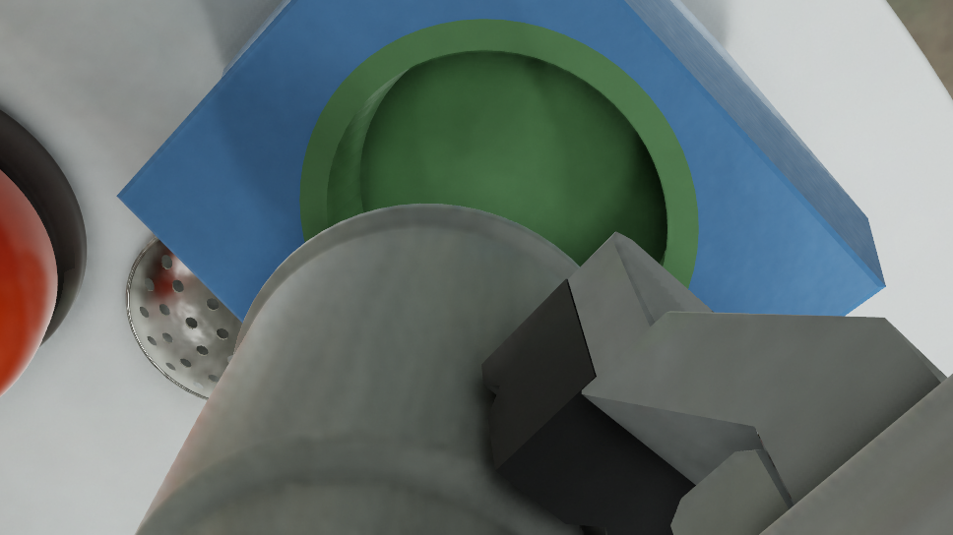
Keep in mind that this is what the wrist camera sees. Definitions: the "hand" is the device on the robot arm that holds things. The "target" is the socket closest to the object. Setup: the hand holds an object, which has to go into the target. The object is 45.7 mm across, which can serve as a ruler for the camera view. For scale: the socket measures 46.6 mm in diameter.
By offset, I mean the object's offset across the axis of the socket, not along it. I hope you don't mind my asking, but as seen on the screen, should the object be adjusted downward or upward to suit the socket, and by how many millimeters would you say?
Upward, 11.3 mm
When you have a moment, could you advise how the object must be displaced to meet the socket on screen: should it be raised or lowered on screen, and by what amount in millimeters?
Raised, 11.3 mm
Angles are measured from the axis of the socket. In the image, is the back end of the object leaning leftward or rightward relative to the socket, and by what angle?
Rightward, 10°
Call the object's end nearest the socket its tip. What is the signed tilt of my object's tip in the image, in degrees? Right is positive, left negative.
-10°
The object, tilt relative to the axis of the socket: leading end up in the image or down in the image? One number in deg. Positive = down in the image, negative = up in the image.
+3
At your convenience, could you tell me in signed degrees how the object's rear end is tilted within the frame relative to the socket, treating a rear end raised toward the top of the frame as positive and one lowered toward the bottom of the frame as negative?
+3°
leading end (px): (433, 394)
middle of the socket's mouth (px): (491, 224)
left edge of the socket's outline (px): (326, 212)
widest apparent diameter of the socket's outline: 349 px
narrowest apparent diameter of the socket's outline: 321 px
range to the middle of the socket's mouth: 15.0 cm
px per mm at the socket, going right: 7.3
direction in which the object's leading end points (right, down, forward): [0.06, -0.29, 0.95]
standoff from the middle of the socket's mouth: 27.9 mm
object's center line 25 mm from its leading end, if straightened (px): (361, 514)
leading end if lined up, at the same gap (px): (435, 304)
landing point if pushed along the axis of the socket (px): (488, 302)
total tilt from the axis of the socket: 11 degrees
